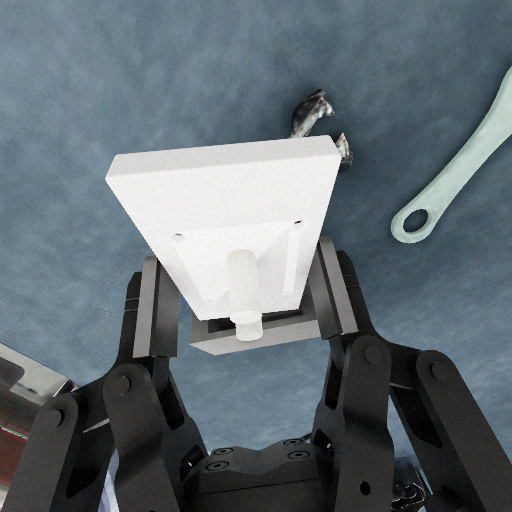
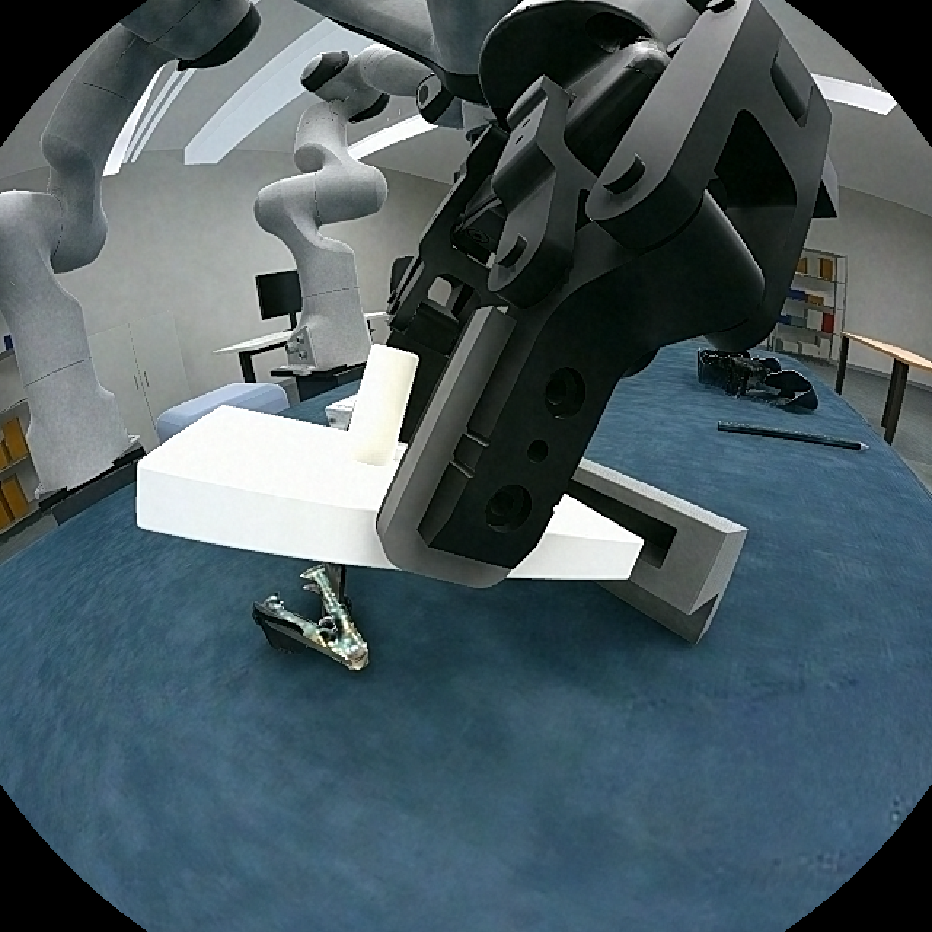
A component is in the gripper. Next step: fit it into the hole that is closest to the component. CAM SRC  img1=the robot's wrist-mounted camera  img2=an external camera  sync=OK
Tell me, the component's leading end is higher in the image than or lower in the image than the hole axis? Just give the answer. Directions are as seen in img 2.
lower
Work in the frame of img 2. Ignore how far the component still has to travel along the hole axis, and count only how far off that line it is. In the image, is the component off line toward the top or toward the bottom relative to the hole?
Toward the bottom
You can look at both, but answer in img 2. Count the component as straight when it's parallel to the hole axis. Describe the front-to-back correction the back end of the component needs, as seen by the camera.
Leaning toward the camera
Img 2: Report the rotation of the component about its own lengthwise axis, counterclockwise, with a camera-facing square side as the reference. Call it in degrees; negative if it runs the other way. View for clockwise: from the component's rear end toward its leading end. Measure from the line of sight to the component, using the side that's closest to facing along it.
-17
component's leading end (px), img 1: [248, 306]
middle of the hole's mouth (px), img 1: [253, 315]
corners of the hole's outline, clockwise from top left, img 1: [208, 315], [299, 296], [303, 314], [208, 333]
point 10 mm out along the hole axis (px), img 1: [248, 309]
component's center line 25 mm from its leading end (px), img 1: [245, 287]
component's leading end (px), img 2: [567, 514]
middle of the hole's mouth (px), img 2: [583, 505]
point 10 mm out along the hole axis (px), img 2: [564, 504]
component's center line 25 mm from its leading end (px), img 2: [494, 502]
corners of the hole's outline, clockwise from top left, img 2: [522, 456], [677, 529], [660, 569], [512, 488]
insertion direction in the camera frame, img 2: [0.76, 0.11, 0.63]
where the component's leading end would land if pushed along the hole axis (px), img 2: [581, 514]
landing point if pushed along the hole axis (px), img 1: [252, 311]
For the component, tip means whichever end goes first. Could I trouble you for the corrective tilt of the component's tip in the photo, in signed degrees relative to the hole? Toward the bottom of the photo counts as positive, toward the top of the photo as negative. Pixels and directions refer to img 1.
-2°
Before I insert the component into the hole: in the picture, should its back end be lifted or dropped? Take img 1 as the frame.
Dropped
